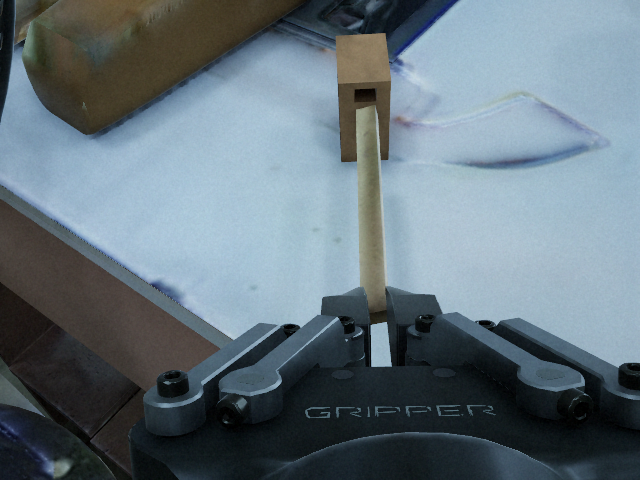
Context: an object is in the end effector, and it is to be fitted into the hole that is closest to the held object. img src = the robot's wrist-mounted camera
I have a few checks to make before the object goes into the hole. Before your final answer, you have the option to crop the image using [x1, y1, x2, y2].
[310, 70, 410, 170]
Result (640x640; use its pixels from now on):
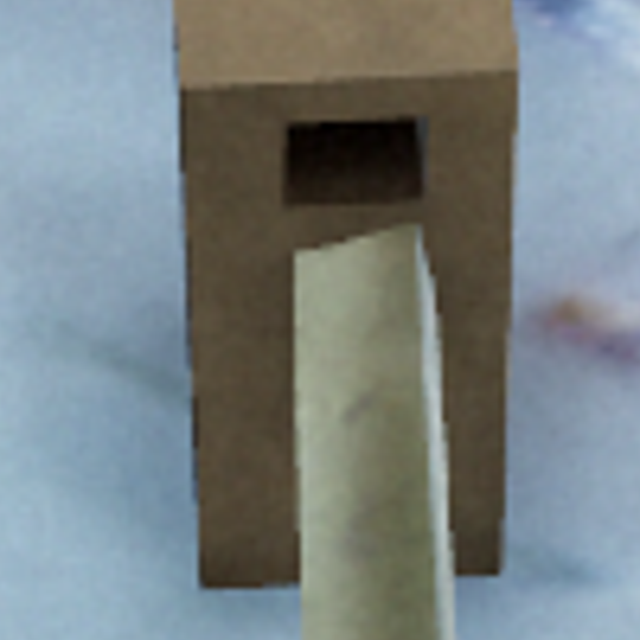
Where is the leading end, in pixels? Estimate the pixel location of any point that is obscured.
(364, 273)
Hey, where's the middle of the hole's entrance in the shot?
(355, 163)
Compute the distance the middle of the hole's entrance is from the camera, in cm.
31.8 cm
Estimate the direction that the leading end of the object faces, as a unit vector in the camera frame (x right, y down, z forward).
[0.02, -0.72, 0.69]
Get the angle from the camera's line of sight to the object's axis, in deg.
35.7
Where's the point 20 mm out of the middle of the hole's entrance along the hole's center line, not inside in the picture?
(372, 355)
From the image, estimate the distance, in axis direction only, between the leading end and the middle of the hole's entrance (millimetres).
14.4
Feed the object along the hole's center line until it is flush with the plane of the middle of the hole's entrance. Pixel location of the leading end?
(352, 136)
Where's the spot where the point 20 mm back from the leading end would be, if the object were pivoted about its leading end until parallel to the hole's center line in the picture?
(382, 477)
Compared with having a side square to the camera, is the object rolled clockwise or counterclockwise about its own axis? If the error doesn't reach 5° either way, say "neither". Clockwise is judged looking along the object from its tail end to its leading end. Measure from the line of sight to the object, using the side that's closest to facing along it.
Counterclockwise
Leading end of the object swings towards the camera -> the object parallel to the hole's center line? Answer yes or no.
Yes
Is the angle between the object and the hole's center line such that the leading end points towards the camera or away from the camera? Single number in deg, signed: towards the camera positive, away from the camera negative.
-5.3
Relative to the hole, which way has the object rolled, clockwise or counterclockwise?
Counterclockwise
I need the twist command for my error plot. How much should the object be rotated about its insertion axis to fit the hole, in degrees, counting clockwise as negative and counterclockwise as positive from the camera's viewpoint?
-14.5°
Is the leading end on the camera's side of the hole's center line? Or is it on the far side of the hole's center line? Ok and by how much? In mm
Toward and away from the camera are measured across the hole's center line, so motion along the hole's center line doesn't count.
2.3 mm to the camera's side
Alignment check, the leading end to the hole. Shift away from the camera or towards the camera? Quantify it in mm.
2.3 mm away
